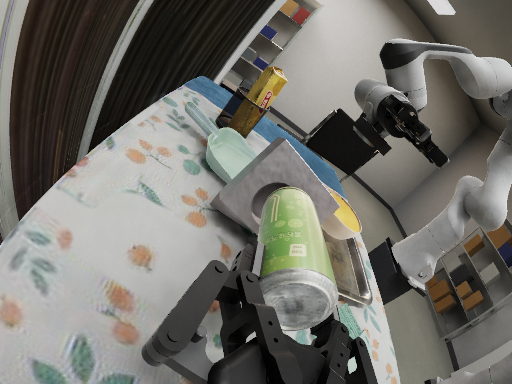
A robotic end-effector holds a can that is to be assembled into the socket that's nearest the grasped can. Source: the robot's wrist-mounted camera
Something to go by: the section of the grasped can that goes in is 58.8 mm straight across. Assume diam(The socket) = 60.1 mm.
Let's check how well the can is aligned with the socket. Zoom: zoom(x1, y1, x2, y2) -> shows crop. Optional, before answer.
zoom(180, 150, 390, 360)
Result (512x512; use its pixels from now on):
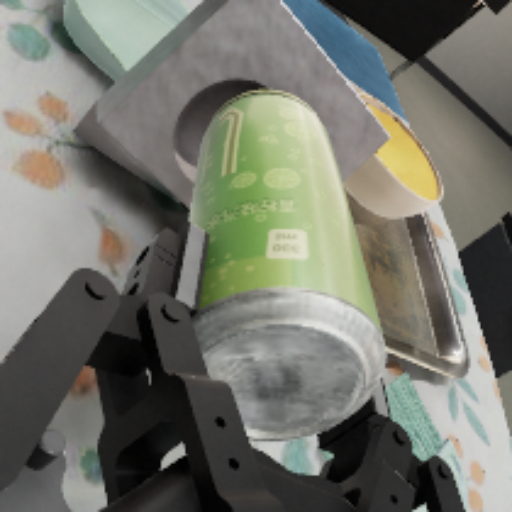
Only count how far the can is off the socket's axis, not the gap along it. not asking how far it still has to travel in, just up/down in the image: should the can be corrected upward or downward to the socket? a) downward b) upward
a
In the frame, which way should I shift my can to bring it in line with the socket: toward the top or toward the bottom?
bottom
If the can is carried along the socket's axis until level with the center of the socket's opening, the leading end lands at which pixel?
(253, 130)
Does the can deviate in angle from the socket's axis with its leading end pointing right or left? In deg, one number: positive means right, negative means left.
14
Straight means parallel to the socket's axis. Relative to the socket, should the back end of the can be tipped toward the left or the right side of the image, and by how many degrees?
Toward the right side, 14 degrees
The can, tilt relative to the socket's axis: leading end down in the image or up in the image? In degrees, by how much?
Up, 3°
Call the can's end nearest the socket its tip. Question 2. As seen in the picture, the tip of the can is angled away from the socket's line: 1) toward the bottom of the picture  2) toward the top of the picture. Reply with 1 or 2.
2
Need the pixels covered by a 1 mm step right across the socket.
2.0
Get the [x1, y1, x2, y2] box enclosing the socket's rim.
[173, 79, 291, 193]
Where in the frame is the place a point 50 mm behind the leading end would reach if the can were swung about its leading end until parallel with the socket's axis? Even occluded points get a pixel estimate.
(300, 193)
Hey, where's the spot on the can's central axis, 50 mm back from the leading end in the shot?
(268, 201)
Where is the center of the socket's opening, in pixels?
(233, 138)
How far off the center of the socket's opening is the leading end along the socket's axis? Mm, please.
Can't tell exactly at this size: about 17 to 47 mm. A closer look would help.
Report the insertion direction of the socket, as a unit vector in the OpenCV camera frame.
[-0.15, -0.30, 0.94]
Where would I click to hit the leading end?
(265, 146)
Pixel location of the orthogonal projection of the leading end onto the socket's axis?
(244, 154)
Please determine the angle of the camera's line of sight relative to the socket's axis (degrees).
25°
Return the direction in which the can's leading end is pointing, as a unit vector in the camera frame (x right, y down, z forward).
[0.10, -0.36, 0.93]
